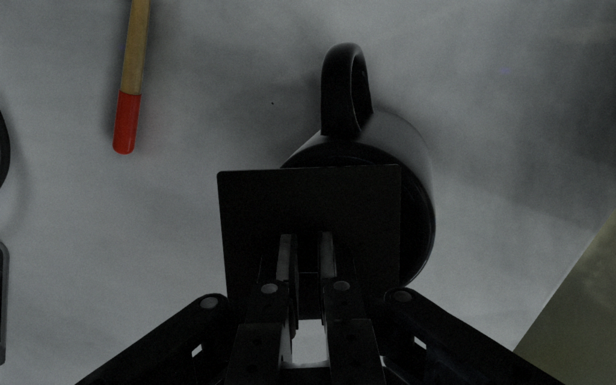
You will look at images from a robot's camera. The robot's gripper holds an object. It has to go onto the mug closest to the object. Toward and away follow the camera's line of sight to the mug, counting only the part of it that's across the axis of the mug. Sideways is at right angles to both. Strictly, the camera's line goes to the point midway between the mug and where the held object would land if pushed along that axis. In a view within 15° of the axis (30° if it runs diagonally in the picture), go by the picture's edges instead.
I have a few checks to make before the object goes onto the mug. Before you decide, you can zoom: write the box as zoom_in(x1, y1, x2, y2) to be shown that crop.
zoom_in(170, 15, 540, 385)
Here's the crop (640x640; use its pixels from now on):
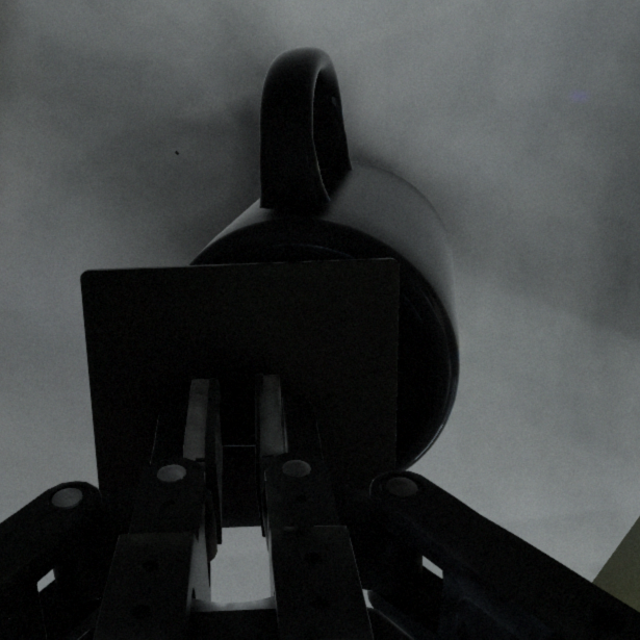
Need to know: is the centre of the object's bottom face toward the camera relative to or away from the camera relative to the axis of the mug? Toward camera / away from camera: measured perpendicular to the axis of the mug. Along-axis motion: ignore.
away
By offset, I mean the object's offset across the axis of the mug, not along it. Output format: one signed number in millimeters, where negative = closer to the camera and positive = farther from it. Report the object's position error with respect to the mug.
9
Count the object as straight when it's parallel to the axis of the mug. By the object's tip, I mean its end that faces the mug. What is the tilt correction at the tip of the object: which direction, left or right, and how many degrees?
Right, 12°
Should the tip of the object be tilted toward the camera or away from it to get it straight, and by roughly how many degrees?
Toward the camera, 12°
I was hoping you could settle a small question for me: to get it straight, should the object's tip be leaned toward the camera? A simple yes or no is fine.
Yes
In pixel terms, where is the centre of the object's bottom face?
[244, 410]
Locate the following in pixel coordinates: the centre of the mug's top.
[300, 370]
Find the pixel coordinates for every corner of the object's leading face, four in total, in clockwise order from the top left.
[80, 269], [397, 257], [392, 537], [106, 549]
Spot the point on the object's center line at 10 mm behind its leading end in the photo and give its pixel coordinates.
[245, 426]
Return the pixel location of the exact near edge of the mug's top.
[363, 239]
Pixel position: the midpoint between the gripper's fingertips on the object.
[238, 405]
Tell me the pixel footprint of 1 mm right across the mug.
3.7
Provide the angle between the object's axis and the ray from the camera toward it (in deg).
22
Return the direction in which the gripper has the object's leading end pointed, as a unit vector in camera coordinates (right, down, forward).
[-0.02, -0.25, 0.97]
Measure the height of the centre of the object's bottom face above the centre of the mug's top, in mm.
16
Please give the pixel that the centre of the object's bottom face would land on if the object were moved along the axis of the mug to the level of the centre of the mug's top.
[258, 383]
